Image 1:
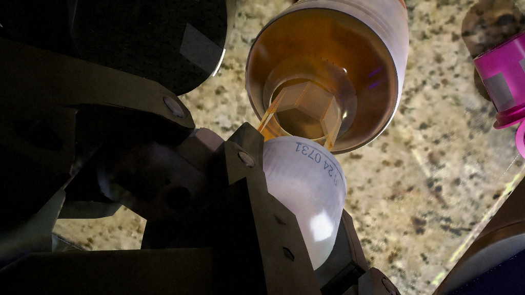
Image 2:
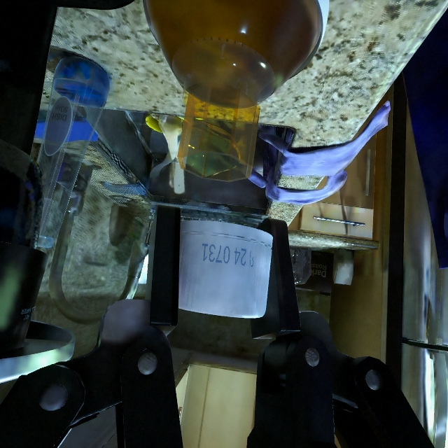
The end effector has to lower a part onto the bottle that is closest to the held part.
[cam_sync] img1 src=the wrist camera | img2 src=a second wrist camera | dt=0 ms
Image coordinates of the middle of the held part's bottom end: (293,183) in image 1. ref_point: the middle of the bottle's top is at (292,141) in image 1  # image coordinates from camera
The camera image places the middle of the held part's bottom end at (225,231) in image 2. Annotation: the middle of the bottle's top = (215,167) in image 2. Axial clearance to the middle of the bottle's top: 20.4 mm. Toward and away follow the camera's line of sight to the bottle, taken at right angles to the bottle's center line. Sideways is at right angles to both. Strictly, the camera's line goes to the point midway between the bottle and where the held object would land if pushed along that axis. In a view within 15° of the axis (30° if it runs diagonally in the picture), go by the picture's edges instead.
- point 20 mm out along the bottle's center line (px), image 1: (277,168)
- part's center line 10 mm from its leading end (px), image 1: (285,201)
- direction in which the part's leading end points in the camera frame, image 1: [0.27, -0.43, 0.86]
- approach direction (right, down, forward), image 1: [0.27, -0.41, 0.87]
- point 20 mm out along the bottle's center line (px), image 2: (205,226)
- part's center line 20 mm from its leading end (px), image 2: (216,295)
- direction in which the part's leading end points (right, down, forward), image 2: [0.13, -0.97, 0.20]
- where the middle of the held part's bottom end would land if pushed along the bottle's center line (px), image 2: (233,172)
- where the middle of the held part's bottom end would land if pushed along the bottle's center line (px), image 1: (307,154)
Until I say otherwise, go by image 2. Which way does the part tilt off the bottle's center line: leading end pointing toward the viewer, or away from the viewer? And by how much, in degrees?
toward, 1°
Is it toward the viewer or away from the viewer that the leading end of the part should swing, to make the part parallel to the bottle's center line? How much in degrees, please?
away, 1°
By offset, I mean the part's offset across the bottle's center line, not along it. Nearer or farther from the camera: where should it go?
nearer
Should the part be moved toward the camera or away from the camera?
toward the camera
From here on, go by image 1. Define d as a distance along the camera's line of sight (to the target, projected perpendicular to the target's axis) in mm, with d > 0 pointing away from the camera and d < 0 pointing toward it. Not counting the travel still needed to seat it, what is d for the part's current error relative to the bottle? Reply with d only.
2
